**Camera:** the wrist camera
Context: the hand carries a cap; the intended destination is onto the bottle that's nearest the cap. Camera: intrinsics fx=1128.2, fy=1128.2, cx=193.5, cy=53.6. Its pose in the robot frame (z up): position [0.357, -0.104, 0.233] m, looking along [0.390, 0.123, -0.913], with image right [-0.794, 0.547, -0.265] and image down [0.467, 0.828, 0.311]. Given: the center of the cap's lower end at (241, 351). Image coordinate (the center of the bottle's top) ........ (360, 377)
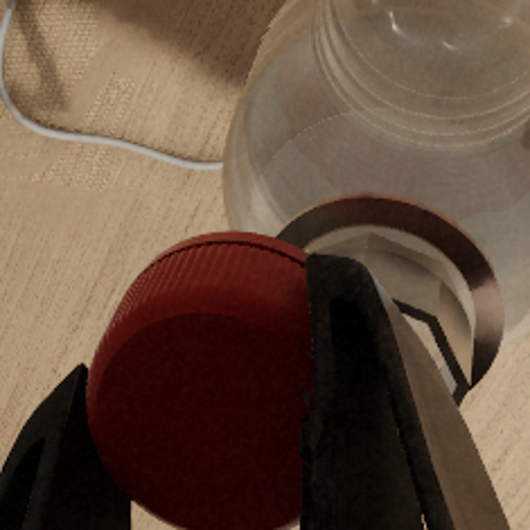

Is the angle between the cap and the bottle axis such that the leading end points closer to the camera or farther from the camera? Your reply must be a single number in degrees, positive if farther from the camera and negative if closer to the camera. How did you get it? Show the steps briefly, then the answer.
If it were straight, the cap would be seen about 36° from end-on
It's seen about 29° from end-on
Its back end leans 36 - 29 = 7° closer to the camera, so its leading end points farther from the camera
Answer: 7
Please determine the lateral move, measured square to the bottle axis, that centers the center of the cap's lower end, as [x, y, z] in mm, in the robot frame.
[-9.1, 11.2, 0.0]
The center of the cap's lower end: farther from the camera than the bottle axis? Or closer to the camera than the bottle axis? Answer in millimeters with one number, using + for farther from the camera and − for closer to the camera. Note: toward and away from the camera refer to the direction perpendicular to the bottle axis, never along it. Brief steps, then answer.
Leading end at (241, 351), bottle at (360, 377)
Gap along the axis ≈ 4.4 mm
Pushed straight on, it lands at (249, 331)
Its miss has a component of 5.6 px closer to the camera
Scale that way ≈ 6.89 px/mm
Offset = 5.6 / 6.89 = 0.8 mm
Answer: -0.8
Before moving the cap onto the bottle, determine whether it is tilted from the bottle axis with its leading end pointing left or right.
left
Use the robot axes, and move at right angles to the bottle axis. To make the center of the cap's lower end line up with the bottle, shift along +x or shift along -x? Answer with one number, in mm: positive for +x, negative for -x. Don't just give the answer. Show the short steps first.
Move right ≈ 14.5 mm, along [-0.67, 0.74, 0.00]
Move farther from the camera ≈ 0.8 mm, along [0.74, 0.67, 0.00]
x: 14.5 × -0.67 + 0.8 × 0.74 = -9.1 mm
Answer: -9.1
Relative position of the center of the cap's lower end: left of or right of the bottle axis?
left
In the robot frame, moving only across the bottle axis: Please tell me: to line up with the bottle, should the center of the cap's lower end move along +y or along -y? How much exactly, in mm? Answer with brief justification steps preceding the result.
Move right ≈ 14.5 mm, along [-0.67, 0.74, 0.00]
Move farther from the camera ≈ 0.8 mm, along [0.74, 0.67, 0.00]
y: 14.5 × 0.74 + 0.8 × 0.67 = 11.3 mm
Answer: 11.3 mm +y
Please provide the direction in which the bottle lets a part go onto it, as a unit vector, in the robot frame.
[0.00, 0.00, -1.00]
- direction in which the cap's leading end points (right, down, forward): [0.21, -0.22, 0.95]
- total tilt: 6 deg
